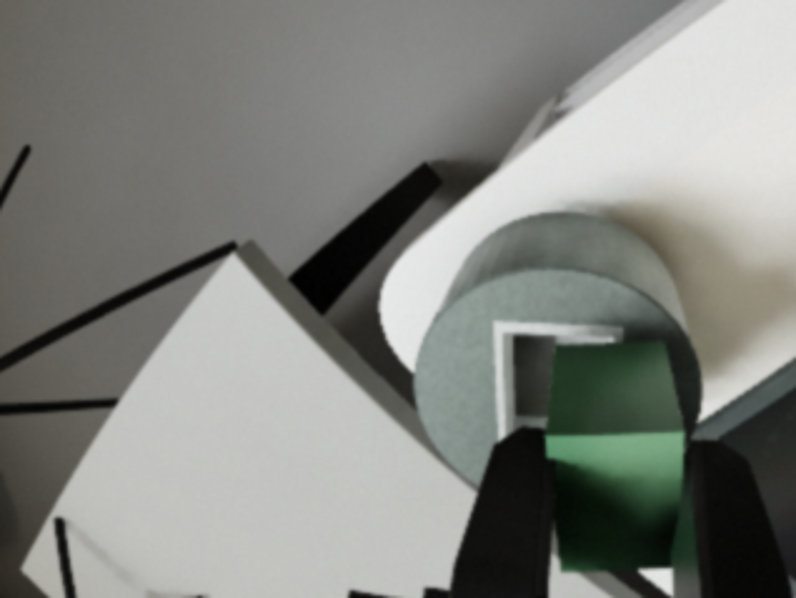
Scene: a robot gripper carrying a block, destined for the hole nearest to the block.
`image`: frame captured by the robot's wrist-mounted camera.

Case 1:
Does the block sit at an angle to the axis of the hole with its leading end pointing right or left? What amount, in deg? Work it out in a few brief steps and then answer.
Leading end at (611,410)
30 mm back along its center line: (616,489)
If it were straight, that would be at (616,490)
The difference has a component of 0.6 px left
At about 4.78 px/mm, that's 0.6 / 4.78 = 0.1 mm
Its back end leans asin(0.1 / 30) = 0° that way
=> 0 degrees
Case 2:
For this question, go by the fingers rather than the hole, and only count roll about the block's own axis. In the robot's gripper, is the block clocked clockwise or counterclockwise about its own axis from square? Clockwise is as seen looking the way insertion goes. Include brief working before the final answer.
Across its leading end, its midline runs from (560,411) to (663,408)
Square in the fingers, that would run from (559,406) to (662,413)
So it's rolled about 7° counterclockwise
=> Counterclockwise
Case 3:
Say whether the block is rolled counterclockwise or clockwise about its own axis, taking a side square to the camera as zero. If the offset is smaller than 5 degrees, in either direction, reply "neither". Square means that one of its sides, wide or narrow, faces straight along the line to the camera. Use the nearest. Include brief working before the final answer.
Across its leading end, its midline runs from (560,411) to (663,408)
Square to the camera, that would run from (560,412) to (663,407)
So it's rolled about 1° clockwise
=> neither
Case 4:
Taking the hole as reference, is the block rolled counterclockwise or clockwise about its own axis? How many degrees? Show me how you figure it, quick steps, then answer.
Across its leading end, its midline runs from (560,411) to (663,408)
Matched to the hole, that would run from (559,408) to (662,411)
So it's rolled about 4° counterclockwise
=> Counterclockwise, 4 degrees
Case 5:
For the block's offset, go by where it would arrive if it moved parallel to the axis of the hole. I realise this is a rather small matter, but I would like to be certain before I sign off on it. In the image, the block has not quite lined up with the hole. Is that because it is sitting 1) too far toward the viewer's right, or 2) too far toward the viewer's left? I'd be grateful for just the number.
1
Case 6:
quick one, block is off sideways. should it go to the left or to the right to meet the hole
to the left
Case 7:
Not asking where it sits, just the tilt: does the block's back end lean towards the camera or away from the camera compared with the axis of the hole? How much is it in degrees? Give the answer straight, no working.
0 degrees
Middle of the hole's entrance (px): (556,403)
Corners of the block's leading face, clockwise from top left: (555,344), (664,340), (661,467), (564,470)
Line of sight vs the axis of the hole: 34 degrees
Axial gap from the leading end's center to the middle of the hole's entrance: 4.3 mm
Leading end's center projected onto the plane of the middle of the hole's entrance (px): (611,401)
